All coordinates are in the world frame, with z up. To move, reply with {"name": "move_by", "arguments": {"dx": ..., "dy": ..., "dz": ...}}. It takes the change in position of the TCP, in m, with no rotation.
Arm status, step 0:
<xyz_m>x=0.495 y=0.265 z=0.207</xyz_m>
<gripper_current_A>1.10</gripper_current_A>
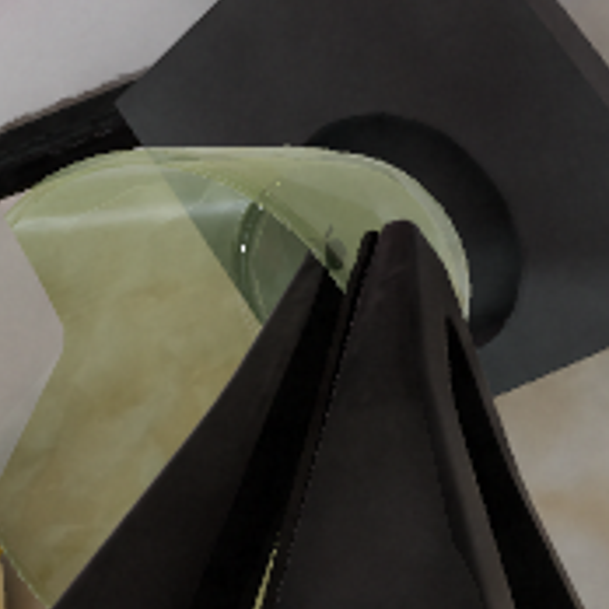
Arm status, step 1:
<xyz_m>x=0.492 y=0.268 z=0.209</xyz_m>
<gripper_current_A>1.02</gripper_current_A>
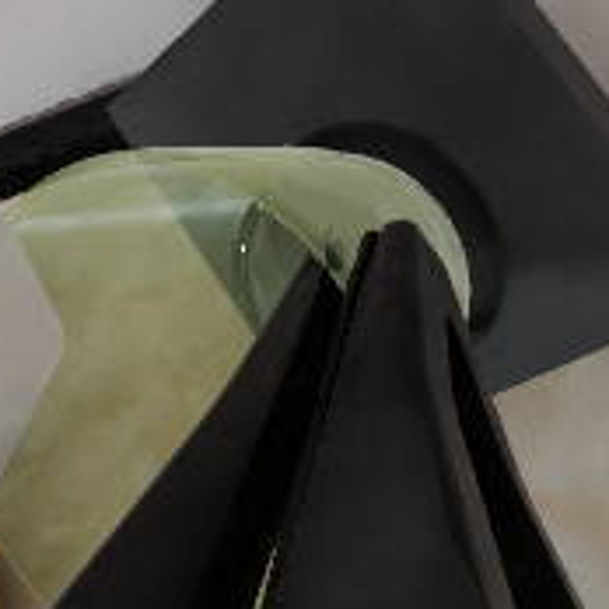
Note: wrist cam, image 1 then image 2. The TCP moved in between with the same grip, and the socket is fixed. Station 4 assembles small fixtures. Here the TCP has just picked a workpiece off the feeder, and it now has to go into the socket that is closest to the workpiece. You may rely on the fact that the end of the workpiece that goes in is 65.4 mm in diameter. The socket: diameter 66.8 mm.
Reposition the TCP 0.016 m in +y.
{"name": "move_by", "arguments": {"dx": 0.000, "dy": 0.016, "dz": 0.000}}
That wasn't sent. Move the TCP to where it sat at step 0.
{"name": "move_by", "arguments": {"dx": 0.003, "dy": -0.003, "dz": -0.002}}
